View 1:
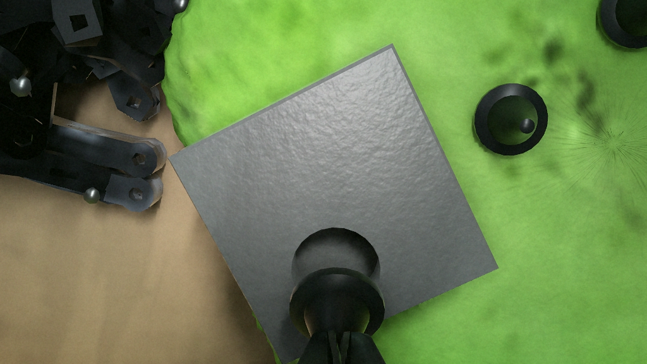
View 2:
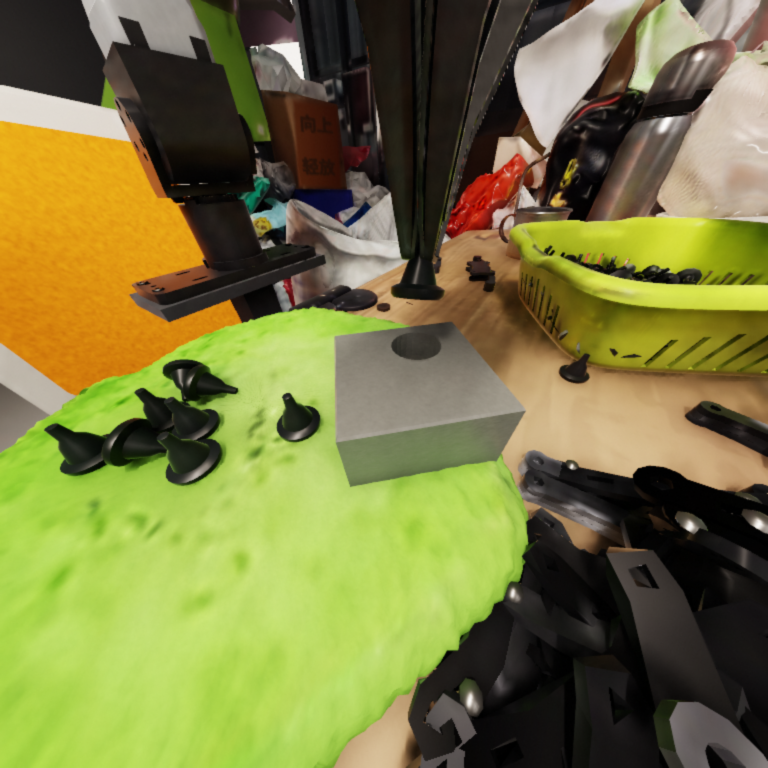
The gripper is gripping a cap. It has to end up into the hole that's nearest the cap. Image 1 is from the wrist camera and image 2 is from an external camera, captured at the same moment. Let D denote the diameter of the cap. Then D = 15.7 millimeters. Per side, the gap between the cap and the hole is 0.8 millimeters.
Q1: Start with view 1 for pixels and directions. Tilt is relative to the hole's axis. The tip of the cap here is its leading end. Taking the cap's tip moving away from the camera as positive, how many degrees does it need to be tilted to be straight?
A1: 18.9°
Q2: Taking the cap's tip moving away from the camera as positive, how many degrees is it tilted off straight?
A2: -18.9°
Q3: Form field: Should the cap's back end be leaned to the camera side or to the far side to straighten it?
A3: The back end should be leaned 18.9° to the camera side.
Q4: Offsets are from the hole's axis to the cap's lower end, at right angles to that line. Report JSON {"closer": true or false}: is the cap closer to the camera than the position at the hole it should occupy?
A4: {"closer": true}
